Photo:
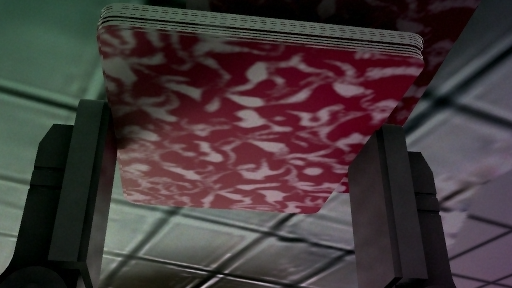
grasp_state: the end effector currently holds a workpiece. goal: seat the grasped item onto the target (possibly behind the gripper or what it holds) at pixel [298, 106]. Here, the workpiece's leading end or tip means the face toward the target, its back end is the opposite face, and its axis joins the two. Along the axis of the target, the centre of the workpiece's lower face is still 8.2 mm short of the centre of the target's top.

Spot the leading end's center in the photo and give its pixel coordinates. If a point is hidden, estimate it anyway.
(239, 131)
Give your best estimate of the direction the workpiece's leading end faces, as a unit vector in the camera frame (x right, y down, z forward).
[0.01, -0.90, 0.43]
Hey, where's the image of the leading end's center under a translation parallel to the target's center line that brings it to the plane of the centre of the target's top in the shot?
(239, 103)
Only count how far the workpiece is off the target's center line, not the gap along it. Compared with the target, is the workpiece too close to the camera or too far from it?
Too close
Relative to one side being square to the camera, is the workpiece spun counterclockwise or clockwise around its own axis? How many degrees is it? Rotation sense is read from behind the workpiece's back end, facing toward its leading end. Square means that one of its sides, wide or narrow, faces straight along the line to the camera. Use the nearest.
Clockwise, 6°
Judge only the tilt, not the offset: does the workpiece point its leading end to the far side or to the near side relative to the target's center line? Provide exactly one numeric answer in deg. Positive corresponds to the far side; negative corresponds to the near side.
-7
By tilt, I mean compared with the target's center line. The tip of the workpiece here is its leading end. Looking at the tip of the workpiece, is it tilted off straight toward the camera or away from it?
Toward
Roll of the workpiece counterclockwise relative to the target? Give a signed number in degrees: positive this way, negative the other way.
-1
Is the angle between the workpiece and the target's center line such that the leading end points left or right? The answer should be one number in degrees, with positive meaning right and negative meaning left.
1
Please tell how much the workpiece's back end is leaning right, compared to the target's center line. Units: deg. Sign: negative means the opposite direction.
-1
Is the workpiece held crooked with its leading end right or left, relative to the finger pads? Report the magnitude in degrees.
0°
